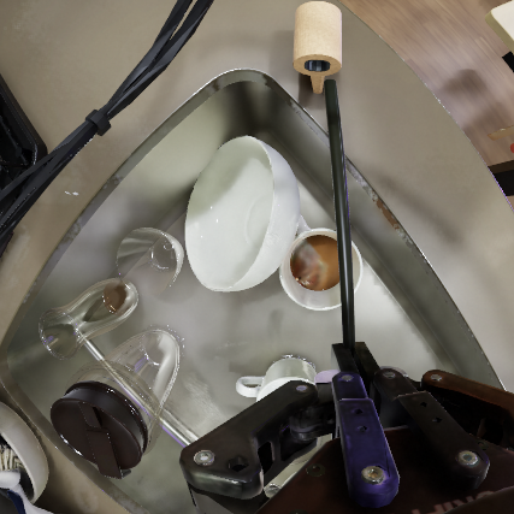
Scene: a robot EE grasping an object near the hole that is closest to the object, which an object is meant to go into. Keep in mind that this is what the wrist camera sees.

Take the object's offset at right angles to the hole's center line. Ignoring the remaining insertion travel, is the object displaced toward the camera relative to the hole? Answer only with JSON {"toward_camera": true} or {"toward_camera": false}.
{"toward_camera": false}
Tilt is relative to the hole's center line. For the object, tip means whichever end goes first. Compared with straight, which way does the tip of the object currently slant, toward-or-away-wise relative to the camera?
Away from the camera
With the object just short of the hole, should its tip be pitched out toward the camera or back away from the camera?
Out toward the camera
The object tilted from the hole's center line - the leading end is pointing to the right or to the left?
Left
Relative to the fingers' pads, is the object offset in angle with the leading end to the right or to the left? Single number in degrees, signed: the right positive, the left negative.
-0.5
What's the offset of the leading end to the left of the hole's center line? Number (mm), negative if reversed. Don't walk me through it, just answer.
-8
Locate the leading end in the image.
(329, 81)
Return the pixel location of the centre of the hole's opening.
(317, 65)
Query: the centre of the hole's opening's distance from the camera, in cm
20.7 cm
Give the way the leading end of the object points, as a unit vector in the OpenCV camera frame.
[-0.04, -1.00, 0.00]
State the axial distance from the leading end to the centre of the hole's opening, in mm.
7
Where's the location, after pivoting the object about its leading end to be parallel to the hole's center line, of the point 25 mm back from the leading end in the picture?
(329, 117)
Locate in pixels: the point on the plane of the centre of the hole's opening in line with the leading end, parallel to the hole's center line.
(329, 72)
